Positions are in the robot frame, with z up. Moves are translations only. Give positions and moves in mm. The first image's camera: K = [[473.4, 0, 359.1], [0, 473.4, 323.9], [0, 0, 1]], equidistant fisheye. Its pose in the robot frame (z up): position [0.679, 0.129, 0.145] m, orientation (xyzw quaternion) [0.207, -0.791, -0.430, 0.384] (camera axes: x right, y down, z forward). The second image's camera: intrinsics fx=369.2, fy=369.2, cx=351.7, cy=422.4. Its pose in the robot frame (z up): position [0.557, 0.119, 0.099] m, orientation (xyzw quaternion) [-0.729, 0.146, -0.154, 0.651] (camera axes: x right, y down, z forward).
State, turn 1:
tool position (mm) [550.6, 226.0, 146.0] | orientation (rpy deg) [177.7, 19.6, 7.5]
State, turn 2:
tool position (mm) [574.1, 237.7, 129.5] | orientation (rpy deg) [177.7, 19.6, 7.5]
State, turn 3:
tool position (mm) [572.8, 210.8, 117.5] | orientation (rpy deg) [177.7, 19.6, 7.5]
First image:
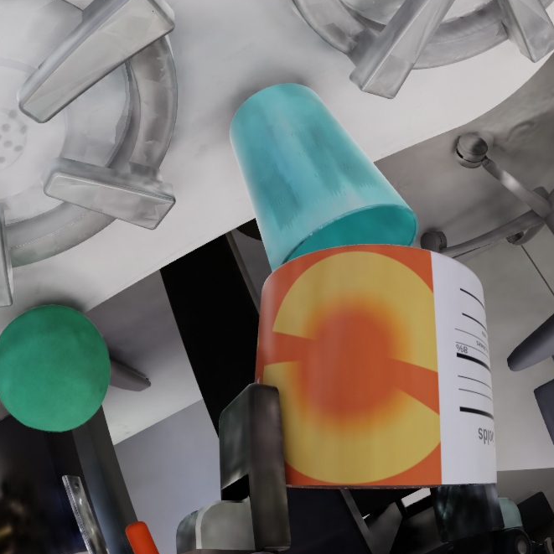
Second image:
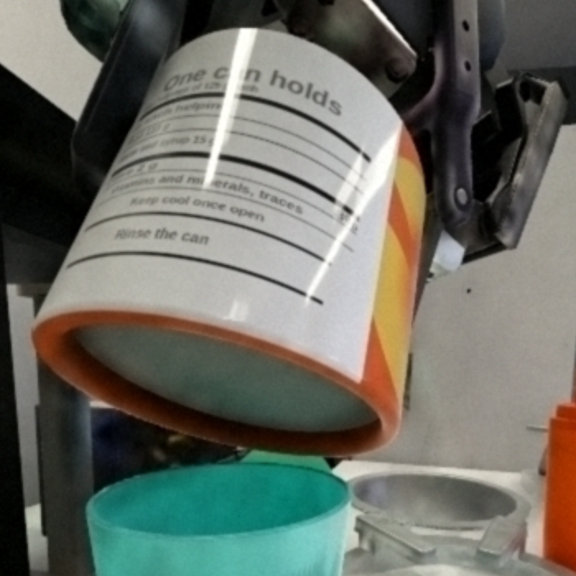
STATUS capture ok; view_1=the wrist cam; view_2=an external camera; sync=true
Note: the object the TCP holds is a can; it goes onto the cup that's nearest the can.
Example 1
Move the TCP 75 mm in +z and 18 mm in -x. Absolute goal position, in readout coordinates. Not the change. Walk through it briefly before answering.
Now at [572.8, 210.8, 117.5]
Move by [-18.0, 0.0, 75.0]
x: 572.8 - 18.0 = 554.8
y: 210.8 + 0.0 = 210.8
z: 117.5 + 75.0 = 192.5
Answer: [554.8, 210.8, 192.5]
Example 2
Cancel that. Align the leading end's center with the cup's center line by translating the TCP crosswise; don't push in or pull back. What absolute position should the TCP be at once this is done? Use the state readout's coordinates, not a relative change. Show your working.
Now at [572.8, 210.8, 117.5]
Move by [-0.2, 0.7, 0.0]
x: 572.8 - 0.2 = 572.6
y: 210.8 + 0.7 = 211.5
z: 117.5 + 0.0 = 117.5
Answer: [572.6, 211.5, 117.5]
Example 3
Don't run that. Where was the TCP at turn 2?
[574.1, 237.7, 129.5]
